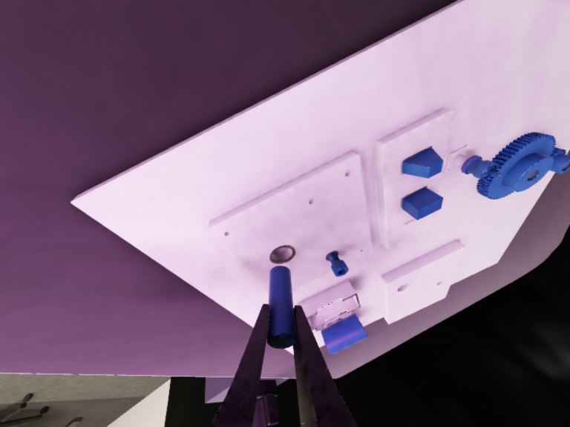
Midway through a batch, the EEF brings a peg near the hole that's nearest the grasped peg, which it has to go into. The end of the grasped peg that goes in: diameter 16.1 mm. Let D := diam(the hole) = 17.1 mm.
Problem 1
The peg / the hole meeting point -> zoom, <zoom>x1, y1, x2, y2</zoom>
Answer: <zoom>210, 230, 360, 380</zoom>
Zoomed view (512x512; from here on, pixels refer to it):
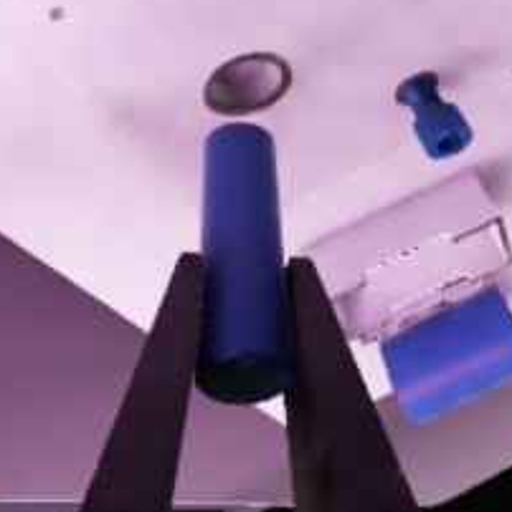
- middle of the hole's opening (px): [248, 85]
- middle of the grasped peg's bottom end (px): [239, 145]
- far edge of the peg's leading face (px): [246, 169]
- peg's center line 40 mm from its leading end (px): [243, 323]
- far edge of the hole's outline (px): [254, 107]
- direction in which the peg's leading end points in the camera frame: [-0.04, -0.52, 0.86]
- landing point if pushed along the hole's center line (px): [225, 99]

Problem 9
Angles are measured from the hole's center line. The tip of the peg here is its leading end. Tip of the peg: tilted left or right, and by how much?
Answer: Right by 12°

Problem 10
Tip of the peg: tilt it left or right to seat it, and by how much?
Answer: Left by 12°

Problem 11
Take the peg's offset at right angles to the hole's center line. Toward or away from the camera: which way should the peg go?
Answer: Toward the camera

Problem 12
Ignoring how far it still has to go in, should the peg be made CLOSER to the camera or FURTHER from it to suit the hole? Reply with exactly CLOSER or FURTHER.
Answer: CLOSER

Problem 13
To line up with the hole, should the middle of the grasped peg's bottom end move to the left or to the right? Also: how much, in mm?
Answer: right, 6.2 mm

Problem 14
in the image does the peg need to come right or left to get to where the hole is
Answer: right

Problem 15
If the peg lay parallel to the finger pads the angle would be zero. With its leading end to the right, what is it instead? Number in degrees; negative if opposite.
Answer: 0

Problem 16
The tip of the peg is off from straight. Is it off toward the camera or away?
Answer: away
